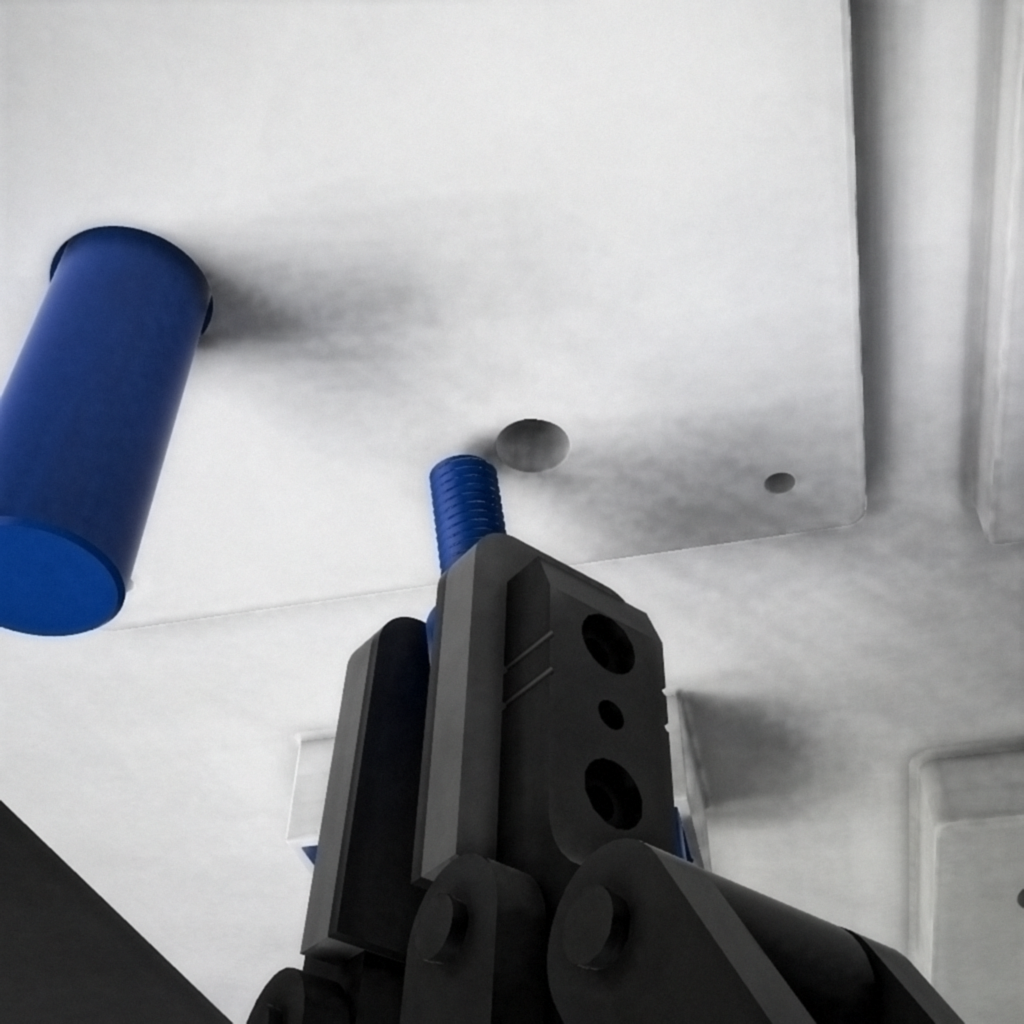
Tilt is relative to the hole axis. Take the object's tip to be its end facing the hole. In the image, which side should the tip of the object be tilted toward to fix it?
Right

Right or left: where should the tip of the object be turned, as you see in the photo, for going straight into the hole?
right

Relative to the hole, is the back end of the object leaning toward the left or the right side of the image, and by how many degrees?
Toward the right side, 8 degrees

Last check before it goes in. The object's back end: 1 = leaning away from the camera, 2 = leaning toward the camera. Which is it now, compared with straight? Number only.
1

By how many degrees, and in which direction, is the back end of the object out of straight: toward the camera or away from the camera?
7°, away from the camera

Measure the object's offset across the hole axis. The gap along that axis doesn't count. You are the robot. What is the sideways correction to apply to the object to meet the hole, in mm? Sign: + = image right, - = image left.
+8 mm

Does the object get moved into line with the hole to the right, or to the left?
right

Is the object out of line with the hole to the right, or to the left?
left
